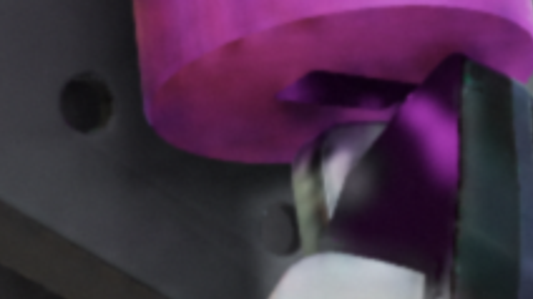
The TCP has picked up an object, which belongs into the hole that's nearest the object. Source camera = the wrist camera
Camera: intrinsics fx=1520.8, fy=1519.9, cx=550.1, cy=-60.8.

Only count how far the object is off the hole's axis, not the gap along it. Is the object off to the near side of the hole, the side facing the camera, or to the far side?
far
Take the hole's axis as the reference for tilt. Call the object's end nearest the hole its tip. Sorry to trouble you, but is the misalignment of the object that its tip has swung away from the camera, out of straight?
No
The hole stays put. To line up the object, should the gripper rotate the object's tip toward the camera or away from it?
Rotate the tip 6° away from the camera.
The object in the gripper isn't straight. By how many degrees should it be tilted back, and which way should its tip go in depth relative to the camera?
6°, tip away from the camera
